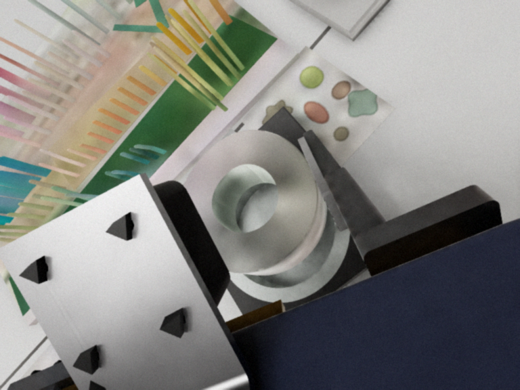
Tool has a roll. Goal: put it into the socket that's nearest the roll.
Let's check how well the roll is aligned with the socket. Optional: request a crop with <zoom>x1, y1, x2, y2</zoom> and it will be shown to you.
<zoom>150, 110, 380, 340</zoom>
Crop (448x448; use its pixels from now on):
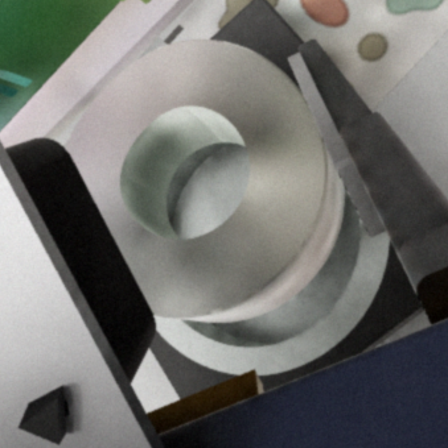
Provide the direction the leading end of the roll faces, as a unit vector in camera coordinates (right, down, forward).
[0.31, 0.25, 0.92]
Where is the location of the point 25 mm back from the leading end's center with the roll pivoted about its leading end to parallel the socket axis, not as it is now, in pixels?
(181, 184)
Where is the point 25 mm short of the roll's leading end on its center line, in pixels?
(189, 176)
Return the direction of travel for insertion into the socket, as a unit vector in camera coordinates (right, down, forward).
[0.39, 0.18, 0.91]
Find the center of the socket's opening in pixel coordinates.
(246, 230)
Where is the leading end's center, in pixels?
(221, 198)
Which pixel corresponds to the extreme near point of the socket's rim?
(355, 264)
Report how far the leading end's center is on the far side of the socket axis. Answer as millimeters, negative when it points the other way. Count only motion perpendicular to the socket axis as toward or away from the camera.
2.2
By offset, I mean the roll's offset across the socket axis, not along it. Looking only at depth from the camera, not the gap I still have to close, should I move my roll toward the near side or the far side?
Toward the near side.
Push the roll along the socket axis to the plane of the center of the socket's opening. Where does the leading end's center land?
(246, 206)
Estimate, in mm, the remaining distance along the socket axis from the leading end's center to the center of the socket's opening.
19.6 mm
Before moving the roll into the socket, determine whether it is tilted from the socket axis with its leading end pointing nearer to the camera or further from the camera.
further
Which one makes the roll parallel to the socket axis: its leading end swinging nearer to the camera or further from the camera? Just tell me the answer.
nearer
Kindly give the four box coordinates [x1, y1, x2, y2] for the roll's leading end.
[110, 84, 344, 322]
